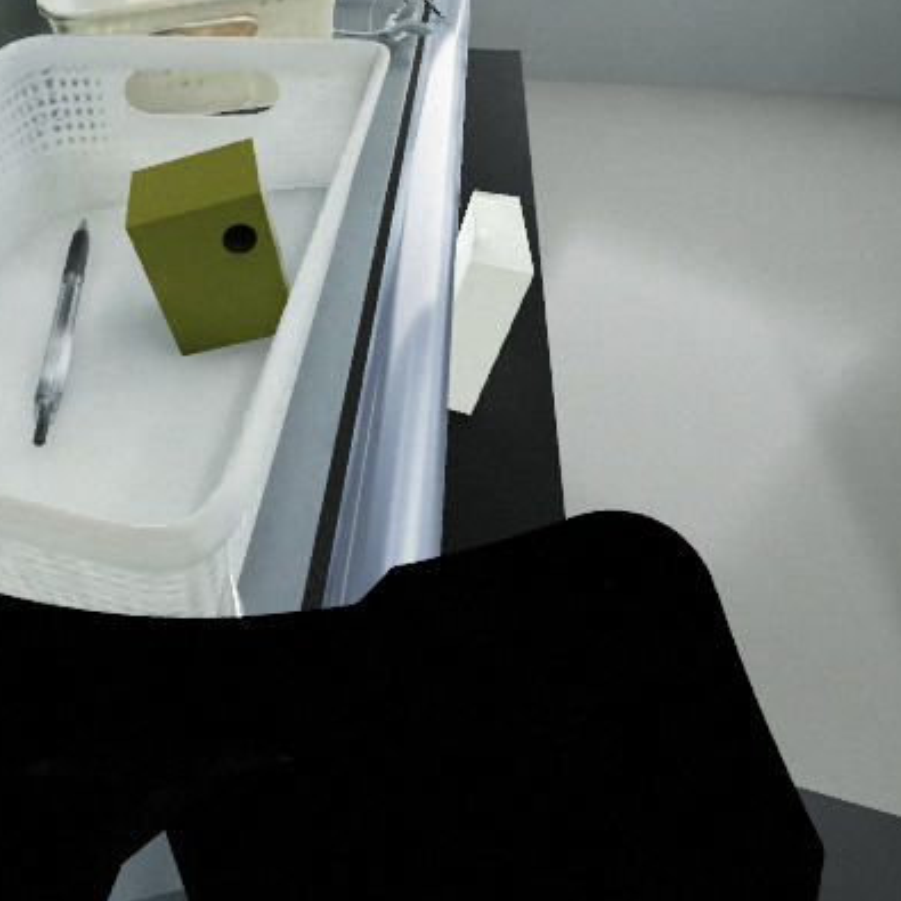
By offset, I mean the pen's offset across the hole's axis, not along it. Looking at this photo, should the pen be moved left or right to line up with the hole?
It should be moved right.
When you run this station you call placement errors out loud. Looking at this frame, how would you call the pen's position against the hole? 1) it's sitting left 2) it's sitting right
1
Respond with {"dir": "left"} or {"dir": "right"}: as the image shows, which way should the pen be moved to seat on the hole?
{"dir": "right"}
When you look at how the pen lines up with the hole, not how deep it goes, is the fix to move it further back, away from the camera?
No
